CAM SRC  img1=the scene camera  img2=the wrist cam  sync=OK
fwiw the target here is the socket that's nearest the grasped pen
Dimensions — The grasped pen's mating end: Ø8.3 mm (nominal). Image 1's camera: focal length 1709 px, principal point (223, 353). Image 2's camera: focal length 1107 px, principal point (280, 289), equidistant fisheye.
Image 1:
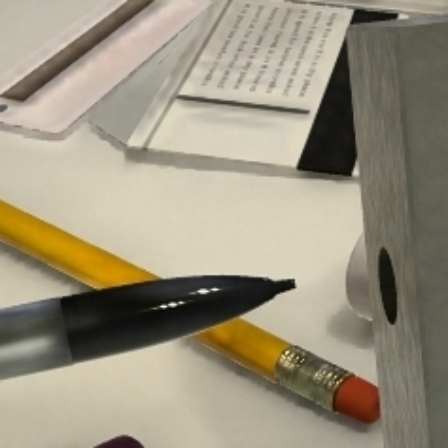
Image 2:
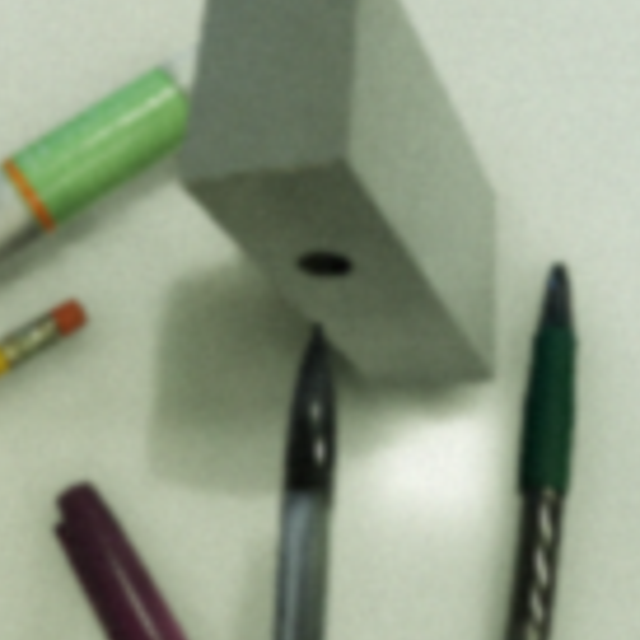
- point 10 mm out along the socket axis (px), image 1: (308, 296)
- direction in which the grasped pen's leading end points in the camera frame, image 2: [0.07, -0.94, 0.33]
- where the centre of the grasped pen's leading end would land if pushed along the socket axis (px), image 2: (323, 260)
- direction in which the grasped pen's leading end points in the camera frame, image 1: [0.98, -0.20, 0.08]
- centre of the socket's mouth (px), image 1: (387, 286)
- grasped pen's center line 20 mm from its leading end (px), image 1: (135, 316)
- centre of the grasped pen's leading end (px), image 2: (318, 323)
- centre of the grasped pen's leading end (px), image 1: (295, 283)

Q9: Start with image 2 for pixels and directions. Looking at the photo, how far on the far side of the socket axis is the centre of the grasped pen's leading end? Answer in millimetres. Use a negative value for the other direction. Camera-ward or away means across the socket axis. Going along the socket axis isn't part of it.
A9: -1.9

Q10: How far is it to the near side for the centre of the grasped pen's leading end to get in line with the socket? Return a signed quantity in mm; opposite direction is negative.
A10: -1.9
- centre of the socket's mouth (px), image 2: (324, 265)
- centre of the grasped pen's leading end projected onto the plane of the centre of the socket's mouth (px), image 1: (387, 271)
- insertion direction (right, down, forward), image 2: [0.08, -0.91, 0.40]
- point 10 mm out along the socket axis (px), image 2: (320, 319)
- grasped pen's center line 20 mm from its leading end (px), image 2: (311, 443)
